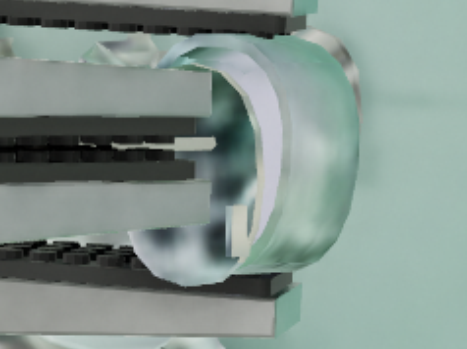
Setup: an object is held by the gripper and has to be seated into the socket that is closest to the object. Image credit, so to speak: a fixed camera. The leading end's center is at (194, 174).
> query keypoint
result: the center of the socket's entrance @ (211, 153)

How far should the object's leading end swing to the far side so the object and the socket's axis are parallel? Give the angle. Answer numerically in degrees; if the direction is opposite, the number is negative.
0.9
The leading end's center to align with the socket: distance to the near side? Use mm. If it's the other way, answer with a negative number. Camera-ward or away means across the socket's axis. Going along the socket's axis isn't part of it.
-8.5
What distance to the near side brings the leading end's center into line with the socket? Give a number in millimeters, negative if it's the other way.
-8.5
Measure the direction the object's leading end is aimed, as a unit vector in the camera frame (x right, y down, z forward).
[0.69, -0.02, 0.72]
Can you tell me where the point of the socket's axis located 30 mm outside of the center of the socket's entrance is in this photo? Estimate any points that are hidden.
(26, 157)
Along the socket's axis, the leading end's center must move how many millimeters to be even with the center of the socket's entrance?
12.5 mm
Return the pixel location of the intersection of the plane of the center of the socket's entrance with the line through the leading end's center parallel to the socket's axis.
(270, 172)
